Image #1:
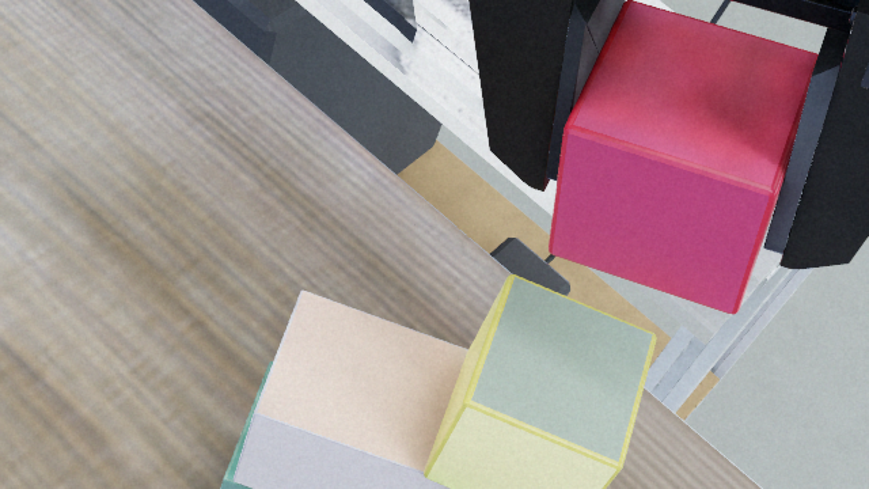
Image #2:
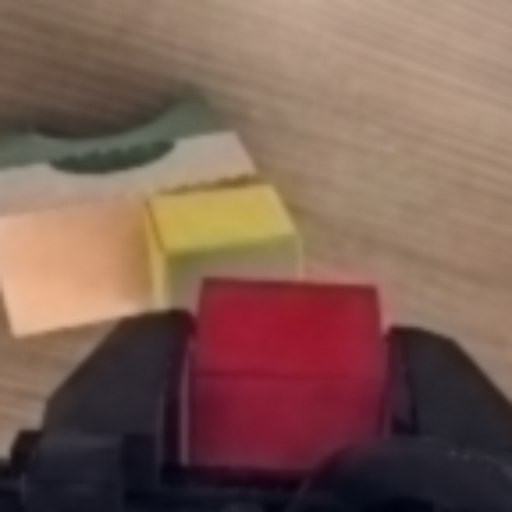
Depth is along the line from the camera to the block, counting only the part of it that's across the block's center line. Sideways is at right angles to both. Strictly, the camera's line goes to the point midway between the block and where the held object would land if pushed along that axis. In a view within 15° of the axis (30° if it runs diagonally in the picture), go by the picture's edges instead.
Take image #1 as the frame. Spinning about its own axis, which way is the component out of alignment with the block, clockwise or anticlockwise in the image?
It's out clockwise.
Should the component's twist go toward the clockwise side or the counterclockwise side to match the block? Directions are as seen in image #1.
counterclockwise
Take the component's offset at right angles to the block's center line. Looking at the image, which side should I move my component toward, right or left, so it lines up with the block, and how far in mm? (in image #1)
Left, 1 mm
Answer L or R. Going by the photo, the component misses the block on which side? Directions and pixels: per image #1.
R
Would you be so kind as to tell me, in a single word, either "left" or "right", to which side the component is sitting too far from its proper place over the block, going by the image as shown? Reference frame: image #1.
right
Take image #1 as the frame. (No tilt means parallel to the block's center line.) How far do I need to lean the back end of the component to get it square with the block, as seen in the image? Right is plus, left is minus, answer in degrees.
12°
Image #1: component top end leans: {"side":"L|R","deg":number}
{"side":"L","deg":12}
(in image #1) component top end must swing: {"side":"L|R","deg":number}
{"side":"R","deg":12}
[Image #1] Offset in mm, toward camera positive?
-10 mm
